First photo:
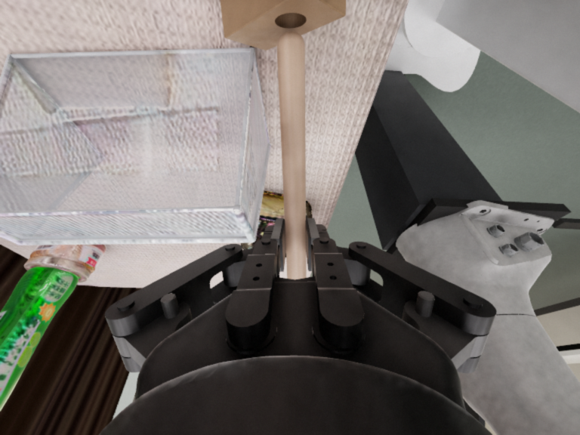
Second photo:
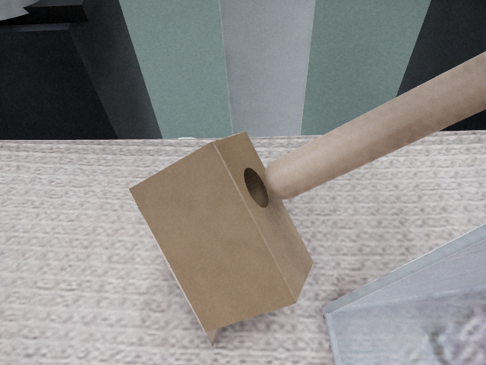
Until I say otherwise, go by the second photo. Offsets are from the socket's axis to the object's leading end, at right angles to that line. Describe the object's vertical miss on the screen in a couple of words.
Too far down

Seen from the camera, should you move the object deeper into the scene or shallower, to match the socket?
Shallower
